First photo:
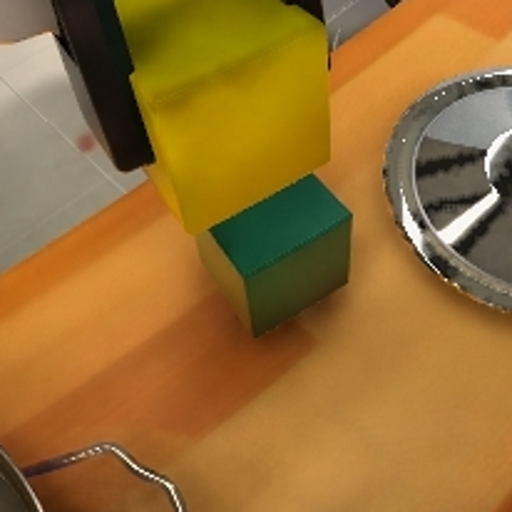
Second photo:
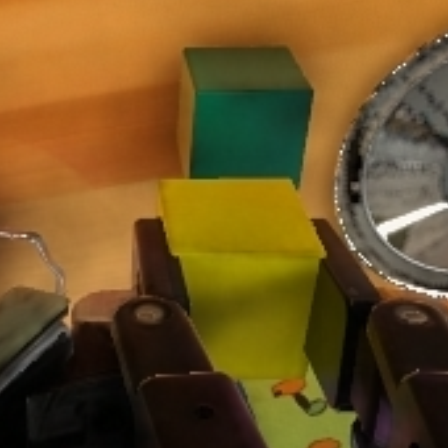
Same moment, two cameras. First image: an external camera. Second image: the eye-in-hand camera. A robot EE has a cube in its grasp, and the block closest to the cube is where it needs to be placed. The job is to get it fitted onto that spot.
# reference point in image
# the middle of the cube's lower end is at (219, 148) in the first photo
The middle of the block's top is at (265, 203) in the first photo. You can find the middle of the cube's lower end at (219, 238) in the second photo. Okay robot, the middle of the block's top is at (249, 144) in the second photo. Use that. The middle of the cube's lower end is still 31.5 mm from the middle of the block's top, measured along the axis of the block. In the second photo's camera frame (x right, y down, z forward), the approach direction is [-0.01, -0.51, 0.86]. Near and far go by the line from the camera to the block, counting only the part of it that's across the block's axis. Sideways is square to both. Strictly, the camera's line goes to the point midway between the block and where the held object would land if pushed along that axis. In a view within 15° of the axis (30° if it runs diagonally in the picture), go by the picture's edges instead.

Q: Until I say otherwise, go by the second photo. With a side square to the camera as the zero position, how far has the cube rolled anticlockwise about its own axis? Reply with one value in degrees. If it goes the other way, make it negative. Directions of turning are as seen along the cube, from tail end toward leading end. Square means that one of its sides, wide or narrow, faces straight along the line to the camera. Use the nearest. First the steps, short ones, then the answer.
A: Across its leading end, its midline runs from (155, 238) to (283, 237)
Square to the camera, that would run from (157, 254) to (283, 222)
So it's rolled about 17° clockwise
So: -17

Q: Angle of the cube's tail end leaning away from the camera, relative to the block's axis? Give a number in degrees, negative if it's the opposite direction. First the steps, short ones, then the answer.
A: If it were straight, the cube would be seen about 36° from end-on
It's seen about 35° from end-on
Its tail end leans 36 - 35 = 1° nearer to the camera, so its leading end points further from the camera
So: -1

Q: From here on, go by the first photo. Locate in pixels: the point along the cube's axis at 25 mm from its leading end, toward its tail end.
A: (198, 37)

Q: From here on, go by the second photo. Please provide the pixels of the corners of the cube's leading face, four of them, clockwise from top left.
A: (157, 177), (291, 176), (276, 293), (152, 295)

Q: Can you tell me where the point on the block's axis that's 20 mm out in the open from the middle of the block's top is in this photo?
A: (265, 185)

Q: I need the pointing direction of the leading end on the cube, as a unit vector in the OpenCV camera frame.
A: [-0.01, -0.49, 0.87]

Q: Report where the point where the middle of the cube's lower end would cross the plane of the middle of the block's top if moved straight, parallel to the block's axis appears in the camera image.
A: (200, 168)

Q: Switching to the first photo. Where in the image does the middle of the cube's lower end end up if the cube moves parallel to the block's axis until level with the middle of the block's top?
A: (236, 247)

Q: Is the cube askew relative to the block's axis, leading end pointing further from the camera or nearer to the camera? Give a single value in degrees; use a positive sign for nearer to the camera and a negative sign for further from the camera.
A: 1
